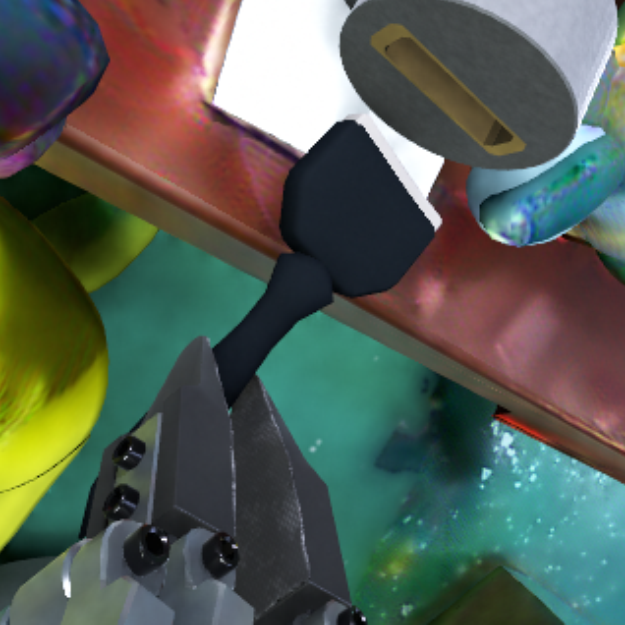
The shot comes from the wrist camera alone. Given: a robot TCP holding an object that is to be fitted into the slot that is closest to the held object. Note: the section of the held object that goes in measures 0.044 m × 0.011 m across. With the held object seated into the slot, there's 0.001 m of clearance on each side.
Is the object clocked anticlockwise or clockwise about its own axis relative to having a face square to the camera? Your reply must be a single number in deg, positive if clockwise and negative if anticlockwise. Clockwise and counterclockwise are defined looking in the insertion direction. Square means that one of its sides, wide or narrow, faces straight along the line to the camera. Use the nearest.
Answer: 28

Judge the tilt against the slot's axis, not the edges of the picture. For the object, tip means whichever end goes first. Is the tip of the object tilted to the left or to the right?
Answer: The tip is tilted to the right.

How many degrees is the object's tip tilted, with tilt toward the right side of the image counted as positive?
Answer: 12°

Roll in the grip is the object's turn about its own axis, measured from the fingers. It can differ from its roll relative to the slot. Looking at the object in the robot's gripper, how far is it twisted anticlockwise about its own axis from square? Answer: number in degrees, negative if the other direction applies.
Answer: -1

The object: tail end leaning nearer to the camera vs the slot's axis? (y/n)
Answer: yes

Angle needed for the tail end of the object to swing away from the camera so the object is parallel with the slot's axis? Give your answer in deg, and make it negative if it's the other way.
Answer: 2

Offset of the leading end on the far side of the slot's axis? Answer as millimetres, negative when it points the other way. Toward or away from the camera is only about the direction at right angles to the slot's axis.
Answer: 5.2

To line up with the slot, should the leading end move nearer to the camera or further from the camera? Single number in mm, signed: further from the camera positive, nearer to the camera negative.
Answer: -5.2

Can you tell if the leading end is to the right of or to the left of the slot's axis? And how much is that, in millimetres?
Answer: left, 3.1 mm

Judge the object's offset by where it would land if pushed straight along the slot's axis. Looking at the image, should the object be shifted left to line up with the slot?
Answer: No

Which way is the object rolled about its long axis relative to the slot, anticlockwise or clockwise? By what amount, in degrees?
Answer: clockwise, 9 deg
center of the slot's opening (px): (450, 95)
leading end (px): (398, 169)
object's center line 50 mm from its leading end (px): (282, 302)
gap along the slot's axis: 25.9 mm
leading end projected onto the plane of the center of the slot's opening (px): (435, 99)
